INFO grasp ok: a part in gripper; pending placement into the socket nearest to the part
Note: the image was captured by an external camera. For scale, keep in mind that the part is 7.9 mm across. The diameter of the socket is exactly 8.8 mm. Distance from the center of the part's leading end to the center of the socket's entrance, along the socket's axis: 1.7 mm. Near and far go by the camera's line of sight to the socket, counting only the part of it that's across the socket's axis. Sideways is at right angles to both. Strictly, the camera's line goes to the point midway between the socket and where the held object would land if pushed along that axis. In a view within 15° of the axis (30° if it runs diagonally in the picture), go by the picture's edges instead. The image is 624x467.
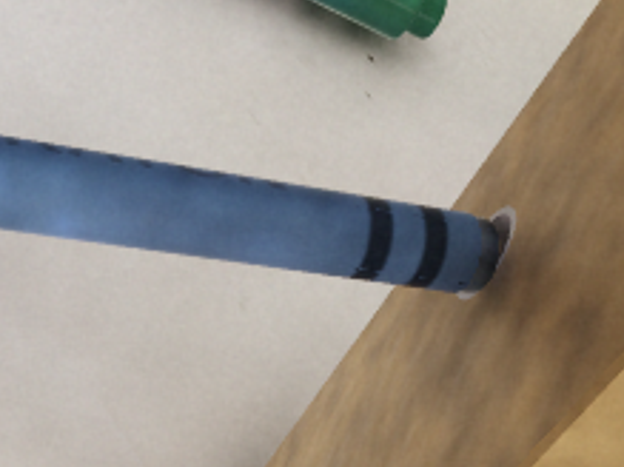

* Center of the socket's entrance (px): (485, 253)
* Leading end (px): (481, 256)
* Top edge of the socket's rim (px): (506, 213)
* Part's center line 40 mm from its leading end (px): (89, 196)
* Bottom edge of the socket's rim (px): (463, 291)
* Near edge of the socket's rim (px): (499, 260)
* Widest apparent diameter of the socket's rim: 89 px
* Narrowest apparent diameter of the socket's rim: 30 px
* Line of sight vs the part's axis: 59 degrees
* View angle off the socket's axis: 70 degrees
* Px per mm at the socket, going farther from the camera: 3.4
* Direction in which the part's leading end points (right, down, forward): [0.94, 0.08, 0.32]
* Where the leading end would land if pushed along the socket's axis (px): (496, 263)
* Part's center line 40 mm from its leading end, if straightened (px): (114, 70)
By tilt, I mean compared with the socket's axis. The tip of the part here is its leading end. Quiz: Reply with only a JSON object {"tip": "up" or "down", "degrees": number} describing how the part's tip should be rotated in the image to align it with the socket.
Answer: {"tip": "down", "degrees": 15}
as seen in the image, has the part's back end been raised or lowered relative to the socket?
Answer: it's been lowered.
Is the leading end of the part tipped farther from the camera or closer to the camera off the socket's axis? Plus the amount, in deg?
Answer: Farther, 12 degrees
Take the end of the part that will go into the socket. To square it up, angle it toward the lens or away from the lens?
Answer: Toward the lens
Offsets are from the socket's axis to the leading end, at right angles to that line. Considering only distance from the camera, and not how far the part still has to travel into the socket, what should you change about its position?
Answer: Move it farther from the camera
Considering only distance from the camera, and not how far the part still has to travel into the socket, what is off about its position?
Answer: It is too close to the camera
